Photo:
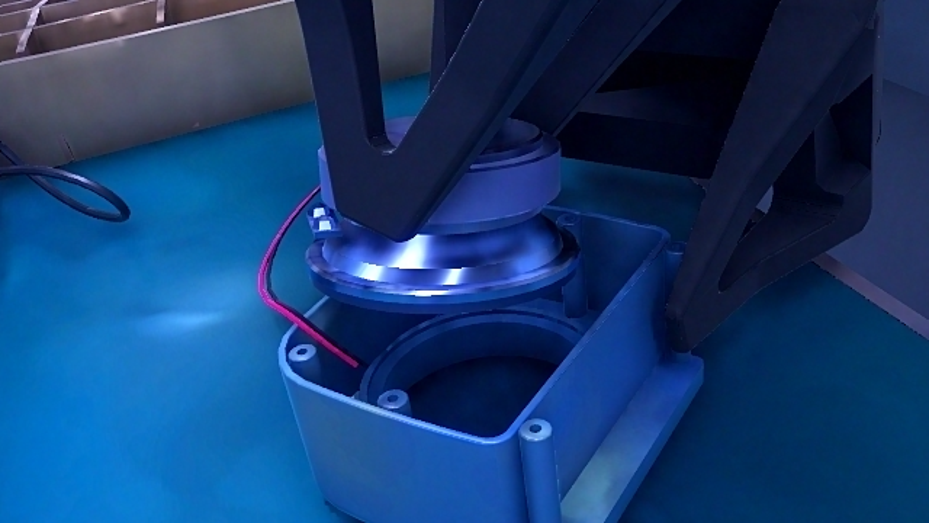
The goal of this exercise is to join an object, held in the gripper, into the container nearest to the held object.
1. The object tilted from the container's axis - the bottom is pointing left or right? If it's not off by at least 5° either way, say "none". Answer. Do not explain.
left
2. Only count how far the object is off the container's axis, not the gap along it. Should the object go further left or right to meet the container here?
right
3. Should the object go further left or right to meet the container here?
right
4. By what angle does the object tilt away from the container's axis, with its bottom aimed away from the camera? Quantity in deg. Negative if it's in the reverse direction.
-12
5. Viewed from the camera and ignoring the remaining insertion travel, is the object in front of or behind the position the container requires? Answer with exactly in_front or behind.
in_front
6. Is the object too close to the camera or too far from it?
Too close
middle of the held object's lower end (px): [443, 264]
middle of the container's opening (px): [471, 293]
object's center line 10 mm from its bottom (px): [441, 214]
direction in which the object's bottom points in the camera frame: [0.02, 0.95, 0.32]
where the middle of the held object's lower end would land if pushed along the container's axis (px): [451, 318]
